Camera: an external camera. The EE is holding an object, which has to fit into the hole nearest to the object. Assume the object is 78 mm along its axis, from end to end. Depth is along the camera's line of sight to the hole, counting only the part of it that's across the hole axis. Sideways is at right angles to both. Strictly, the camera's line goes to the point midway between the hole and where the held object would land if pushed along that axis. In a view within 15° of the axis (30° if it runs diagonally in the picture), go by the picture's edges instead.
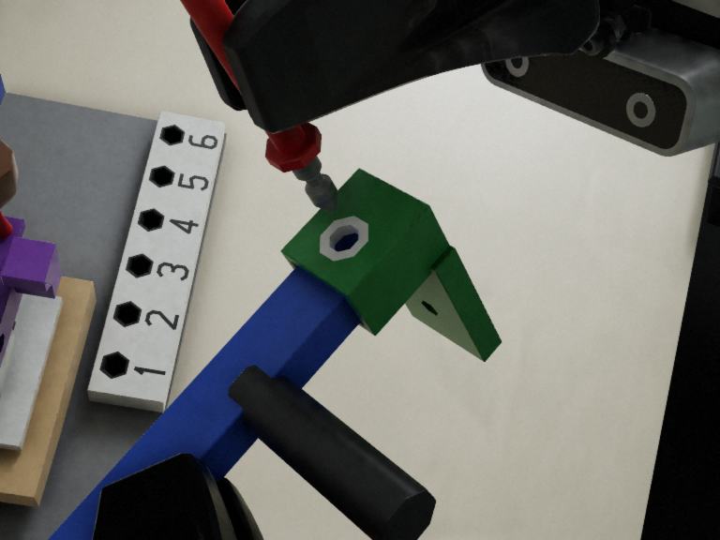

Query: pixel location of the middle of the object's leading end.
(331, 206)

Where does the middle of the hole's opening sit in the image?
(344, 238)

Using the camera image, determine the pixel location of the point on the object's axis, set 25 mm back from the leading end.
(283, 129)

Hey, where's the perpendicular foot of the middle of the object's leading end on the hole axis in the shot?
(338, 230)

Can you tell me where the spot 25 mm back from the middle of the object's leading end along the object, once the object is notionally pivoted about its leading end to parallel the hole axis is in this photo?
(282, 128)

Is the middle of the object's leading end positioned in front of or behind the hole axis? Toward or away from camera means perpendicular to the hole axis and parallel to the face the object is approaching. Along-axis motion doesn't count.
behind

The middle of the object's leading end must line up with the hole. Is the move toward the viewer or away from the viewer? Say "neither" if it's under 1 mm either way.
toward

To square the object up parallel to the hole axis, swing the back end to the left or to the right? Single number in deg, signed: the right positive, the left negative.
0
